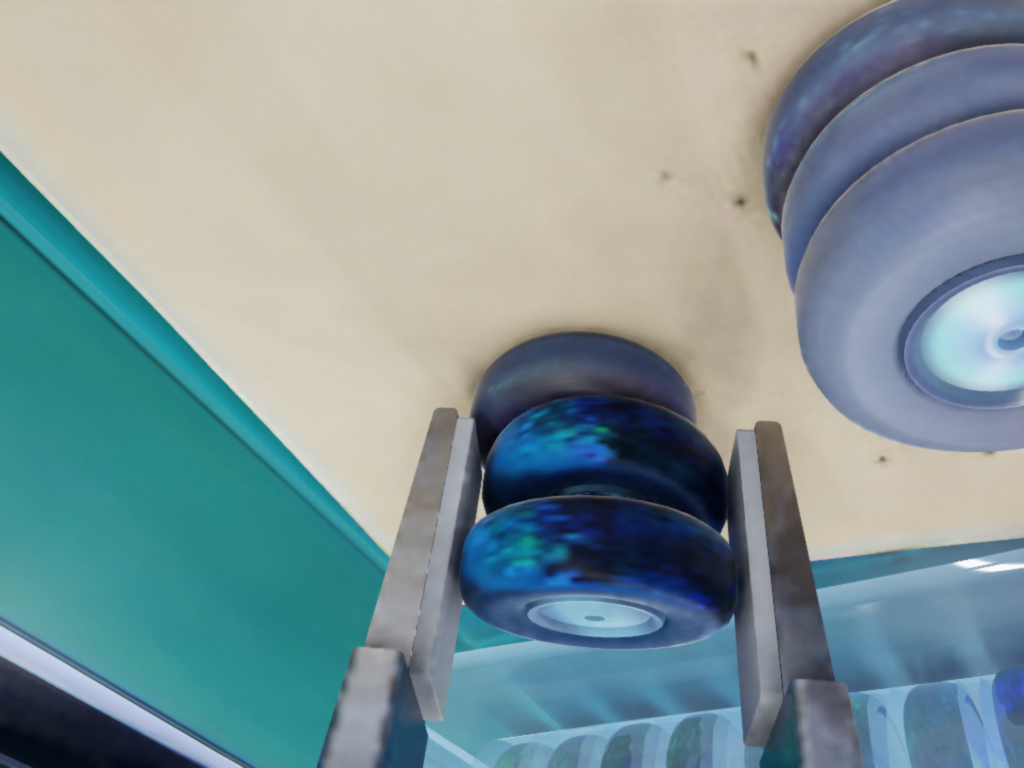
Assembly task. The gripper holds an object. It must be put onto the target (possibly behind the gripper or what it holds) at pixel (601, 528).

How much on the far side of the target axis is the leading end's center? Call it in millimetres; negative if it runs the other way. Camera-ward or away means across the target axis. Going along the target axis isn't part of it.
-7.6

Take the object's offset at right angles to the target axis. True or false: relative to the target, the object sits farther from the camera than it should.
False

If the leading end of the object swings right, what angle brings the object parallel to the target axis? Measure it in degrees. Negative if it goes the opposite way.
+1

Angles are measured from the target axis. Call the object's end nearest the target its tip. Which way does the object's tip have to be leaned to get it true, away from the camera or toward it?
Away

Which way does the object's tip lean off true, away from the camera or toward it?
Toward
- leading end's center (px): [598, 536]
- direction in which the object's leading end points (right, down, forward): [0.09, -0.87, 0.48]
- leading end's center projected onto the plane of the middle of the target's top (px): [601, 502]
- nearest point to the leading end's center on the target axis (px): [599, 561]
